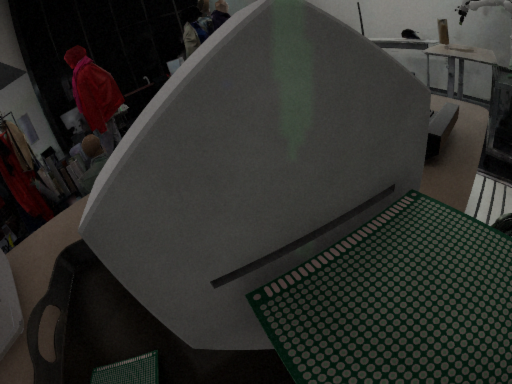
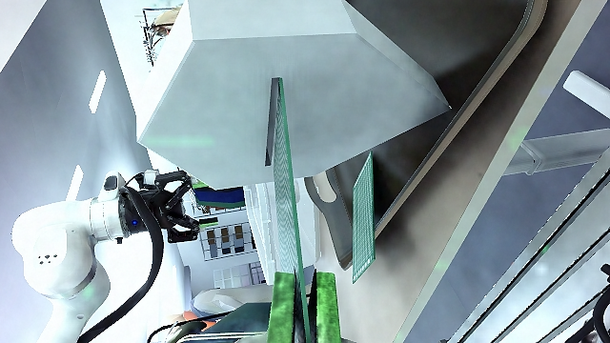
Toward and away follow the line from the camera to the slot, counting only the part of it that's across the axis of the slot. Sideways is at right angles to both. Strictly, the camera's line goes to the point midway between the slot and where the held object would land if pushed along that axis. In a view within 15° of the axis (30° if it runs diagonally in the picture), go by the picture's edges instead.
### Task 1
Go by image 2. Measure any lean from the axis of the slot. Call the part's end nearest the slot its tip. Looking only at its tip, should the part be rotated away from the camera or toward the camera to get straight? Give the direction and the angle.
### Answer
Toward the camera, 2.8°

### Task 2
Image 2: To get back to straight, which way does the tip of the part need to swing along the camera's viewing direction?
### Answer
Toward the camera

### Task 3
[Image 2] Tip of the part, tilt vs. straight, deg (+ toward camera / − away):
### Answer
-2.8°

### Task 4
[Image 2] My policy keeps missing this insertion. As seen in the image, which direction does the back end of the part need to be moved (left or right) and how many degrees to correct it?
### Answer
Right, 7.3 degrees

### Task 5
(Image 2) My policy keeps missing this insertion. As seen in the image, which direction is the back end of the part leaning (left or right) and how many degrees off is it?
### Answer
Left, 7.3 degrees

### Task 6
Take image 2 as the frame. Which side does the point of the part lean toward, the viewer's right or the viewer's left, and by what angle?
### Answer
The viewer's right, 7.3°

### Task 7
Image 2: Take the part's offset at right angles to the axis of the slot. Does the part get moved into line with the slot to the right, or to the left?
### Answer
left

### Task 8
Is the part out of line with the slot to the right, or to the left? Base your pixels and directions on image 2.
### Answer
right

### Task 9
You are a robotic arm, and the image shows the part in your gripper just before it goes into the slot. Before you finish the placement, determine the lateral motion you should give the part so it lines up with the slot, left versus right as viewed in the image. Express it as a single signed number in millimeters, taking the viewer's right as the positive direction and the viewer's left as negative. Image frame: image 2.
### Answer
-3 mm

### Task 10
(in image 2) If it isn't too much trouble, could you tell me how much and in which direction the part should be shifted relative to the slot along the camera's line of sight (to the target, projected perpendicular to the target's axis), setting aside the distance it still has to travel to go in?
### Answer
6 mm away from the camera

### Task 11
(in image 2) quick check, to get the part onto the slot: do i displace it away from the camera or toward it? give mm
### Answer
away from the camera, 6 mm
